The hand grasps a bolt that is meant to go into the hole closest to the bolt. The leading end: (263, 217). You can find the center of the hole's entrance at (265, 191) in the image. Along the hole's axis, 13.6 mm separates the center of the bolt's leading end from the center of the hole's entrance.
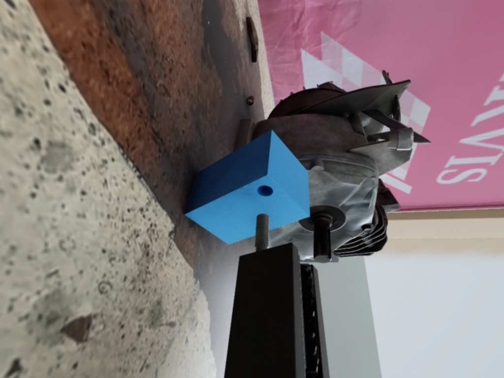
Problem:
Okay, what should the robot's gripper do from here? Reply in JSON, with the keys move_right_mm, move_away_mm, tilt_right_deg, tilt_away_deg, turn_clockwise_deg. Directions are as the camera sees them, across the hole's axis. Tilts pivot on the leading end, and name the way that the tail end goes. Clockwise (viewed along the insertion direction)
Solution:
{"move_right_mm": -0.4, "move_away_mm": -8.6, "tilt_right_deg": -2, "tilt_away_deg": 1, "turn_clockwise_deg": 0}

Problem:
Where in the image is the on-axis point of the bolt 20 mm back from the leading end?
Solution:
(261, 247)

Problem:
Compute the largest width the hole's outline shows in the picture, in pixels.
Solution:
16 px

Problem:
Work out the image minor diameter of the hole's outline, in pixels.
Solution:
11 px

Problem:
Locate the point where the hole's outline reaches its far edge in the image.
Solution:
(264, 196)

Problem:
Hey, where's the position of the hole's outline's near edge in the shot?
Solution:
(265, 185)

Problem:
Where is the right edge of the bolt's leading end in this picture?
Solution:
(269, 218)

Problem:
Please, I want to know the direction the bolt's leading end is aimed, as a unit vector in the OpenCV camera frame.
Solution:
[0.06, -0.74, 0.67]

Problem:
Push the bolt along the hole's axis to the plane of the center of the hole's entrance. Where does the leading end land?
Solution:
(264, 200)

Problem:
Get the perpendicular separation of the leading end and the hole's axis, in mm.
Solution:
8.7 mm
